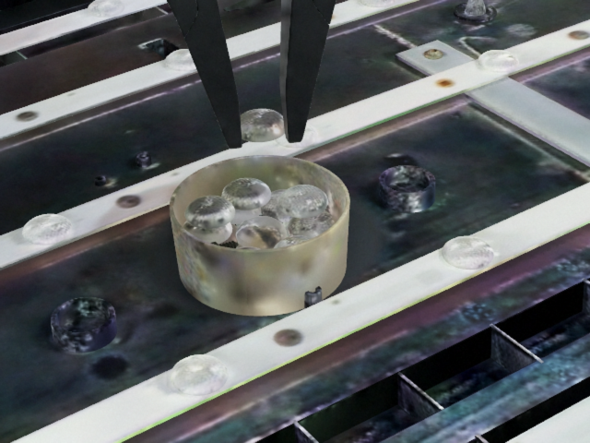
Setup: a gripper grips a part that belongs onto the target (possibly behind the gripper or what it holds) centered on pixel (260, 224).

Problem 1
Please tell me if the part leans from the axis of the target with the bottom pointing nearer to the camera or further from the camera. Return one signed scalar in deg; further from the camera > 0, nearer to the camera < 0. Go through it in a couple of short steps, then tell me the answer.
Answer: If it were straight, the part would be seen about 61° from end-on
It's seen about 61° from end-on
Its upper end leans 61 - 61 = 0°
So: 0

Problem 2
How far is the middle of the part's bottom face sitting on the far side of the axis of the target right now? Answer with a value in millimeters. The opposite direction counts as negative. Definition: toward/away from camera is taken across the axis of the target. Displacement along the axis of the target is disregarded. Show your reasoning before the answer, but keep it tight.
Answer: Bottom at (260, 129), target at (260, 224)
Gap along the axis ≈ 35.3 mm
Pushed straight on, it lands at (265, 230)
Its miss has a component of 6.3 px nearer to the camera
Scale that way ≈ 1.8 px/mm
Offset = 6.3 / 1.8 = 3.5 mm
So: -3.5

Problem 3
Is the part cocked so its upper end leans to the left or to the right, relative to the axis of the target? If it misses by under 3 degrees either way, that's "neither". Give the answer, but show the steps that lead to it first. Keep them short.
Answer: Bottom at (260, 129)
10 mm back along its center line: (258, 98)
If it were straight, that would be at (259, 98)
The difference has a component of 0.5 px to the left
At about 3.49 px/mm, that's 0.5 / 3.49 = 0.1 mm
Its upper end leans asin(0.1 / 10) = 1° that way, so its bottom points to the right
So: neither
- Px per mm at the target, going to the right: 3.3
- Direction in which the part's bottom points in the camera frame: [0.04, 0.83, 0.55]
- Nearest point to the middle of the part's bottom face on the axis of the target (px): (255, 123)
